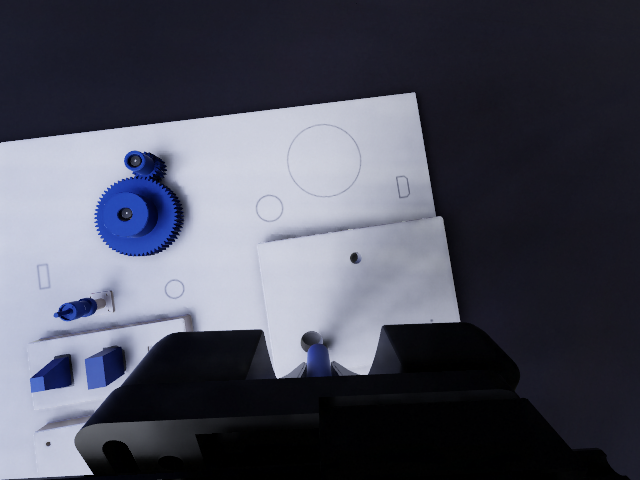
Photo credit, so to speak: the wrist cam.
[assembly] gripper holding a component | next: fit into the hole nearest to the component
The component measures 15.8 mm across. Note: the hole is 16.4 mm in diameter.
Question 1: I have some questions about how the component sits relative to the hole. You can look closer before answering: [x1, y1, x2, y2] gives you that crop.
[260, 290, 360, 390]
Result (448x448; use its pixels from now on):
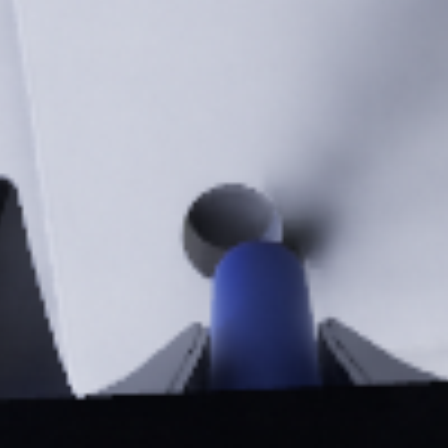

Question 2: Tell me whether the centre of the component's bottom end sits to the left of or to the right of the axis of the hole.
Right

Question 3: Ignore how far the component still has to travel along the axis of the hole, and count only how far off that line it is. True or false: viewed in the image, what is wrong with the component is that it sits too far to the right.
True

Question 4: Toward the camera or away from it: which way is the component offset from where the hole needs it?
Away

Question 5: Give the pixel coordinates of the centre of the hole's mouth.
(231, 233)

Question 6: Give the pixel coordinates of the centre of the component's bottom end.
(259, 287)

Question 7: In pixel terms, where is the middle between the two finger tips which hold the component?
(259, 348)

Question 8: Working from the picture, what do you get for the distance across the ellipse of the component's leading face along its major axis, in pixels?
98 px

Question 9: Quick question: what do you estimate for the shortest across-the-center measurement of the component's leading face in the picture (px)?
95 px

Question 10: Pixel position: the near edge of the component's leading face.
(257, 238)

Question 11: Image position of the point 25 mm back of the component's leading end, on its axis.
(263, 368)

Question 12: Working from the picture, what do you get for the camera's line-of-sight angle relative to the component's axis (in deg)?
24°

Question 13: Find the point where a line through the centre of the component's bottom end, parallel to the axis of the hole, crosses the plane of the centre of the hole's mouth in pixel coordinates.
(258, 267)

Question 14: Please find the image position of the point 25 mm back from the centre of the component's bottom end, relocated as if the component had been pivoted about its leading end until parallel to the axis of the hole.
(265, 369)
